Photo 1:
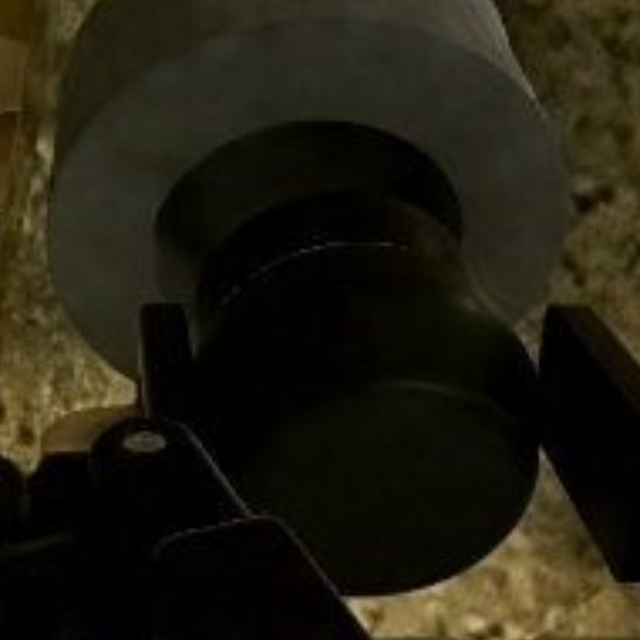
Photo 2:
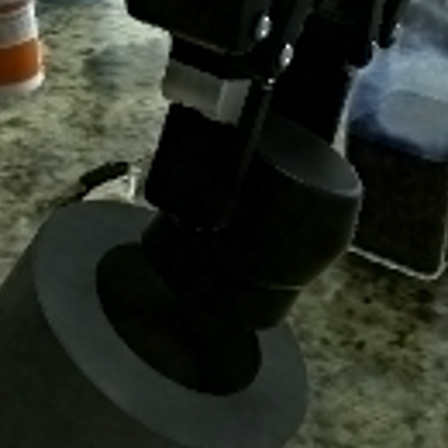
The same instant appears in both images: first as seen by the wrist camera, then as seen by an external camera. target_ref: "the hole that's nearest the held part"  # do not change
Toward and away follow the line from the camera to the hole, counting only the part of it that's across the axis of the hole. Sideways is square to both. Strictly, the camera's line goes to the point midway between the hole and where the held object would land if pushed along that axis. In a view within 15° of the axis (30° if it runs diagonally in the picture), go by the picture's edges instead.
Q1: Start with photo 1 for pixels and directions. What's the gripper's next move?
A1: Swing the held part's rear end 6° further from the camera, pivoting on its leading end. Shift the held part 0.003 m to the left. Then guide it straight in.
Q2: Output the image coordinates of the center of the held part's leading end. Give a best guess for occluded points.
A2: (332, 309)
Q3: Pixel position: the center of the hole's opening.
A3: (306, 249)
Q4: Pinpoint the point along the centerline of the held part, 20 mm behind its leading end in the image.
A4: (351, 388)
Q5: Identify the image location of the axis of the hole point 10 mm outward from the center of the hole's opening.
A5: (313, 286)
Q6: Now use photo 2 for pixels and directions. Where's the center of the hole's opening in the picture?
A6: (181, 314)
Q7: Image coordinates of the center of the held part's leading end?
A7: (216, 270)
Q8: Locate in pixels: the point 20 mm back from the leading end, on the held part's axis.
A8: (252, 214)
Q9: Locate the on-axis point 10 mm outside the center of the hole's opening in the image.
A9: (201, 291)
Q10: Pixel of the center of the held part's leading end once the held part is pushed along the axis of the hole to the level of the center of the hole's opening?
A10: (183, 310)
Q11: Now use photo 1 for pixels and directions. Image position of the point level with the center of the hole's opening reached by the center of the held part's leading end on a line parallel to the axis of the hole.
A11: (319, 245)
